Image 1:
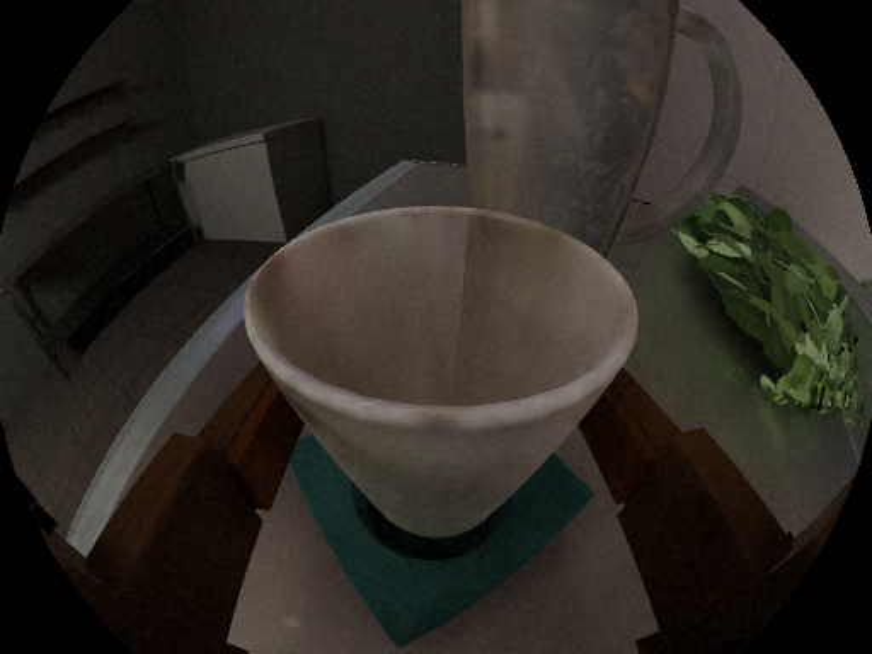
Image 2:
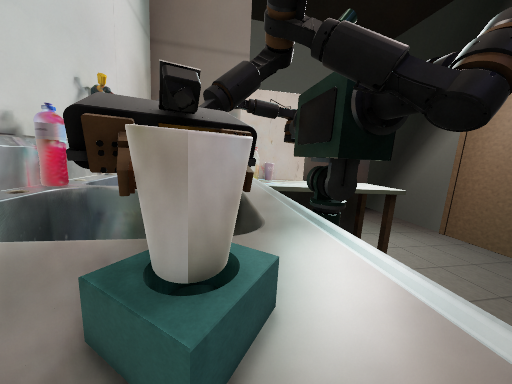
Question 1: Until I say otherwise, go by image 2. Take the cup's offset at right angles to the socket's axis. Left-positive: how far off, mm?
2 mm

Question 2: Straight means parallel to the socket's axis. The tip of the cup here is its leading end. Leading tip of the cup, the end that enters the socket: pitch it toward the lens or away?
Toward the lens

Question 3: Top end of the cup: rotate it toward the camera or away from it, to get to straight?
Away

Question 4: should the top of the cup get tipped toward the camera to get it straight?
no
